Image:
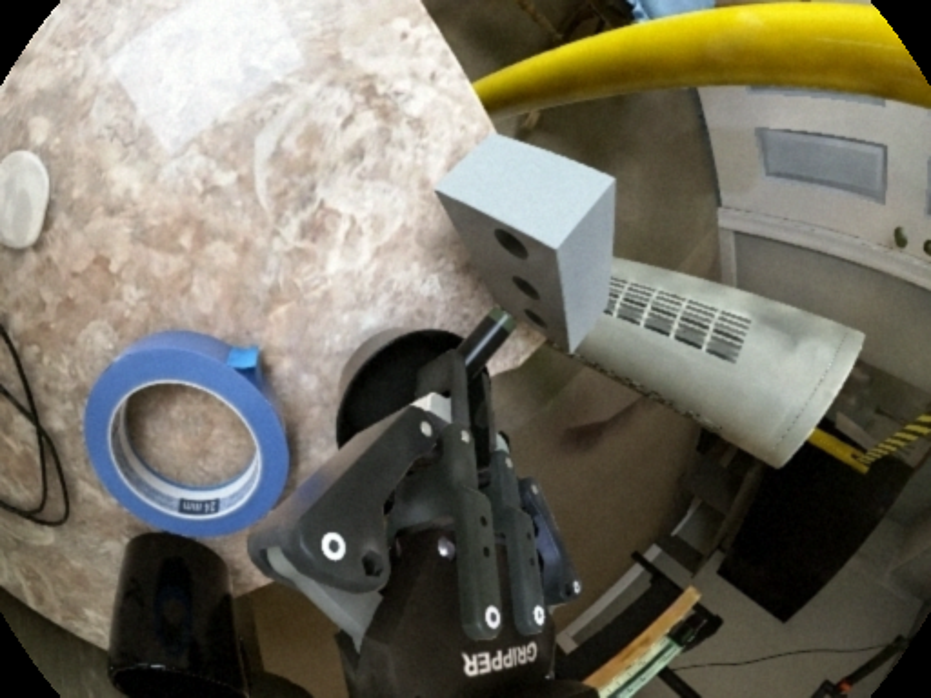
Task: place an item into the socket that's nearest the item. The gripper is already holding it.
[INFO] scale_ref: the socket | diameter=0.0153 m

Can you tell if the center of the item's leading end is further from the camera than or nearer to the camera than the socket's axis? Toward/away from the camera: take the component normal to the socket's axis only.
Further
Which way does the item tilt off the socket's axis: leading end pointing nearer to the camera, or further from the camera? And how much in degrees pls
2° nearer
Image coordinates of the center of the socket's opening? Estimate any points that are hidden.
(525, 288)
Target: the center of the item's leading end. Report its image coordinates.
(507, 313)
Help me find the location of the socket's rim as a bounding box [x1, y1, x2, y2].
[511, 275, 540, 300]
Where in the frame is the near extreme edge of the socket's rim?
(529, 283)
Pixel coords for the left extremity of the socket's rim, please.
(512, 276)
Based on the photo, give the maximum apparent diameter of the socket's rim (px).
36
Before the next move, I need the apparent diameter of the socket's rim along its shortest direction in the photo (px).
10
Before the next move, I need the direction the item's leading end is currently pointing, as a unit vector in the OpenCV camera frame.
[0.64, -0.77, 0.03]
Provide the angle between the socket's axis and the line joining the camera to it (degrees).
73
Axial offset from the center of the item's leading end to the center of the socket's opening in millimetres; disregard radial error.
12 mm
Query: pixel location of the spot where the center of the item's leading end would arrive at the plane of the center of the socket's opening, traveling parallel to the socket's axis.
(524, 293)
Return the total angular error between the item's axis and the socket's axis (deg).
2
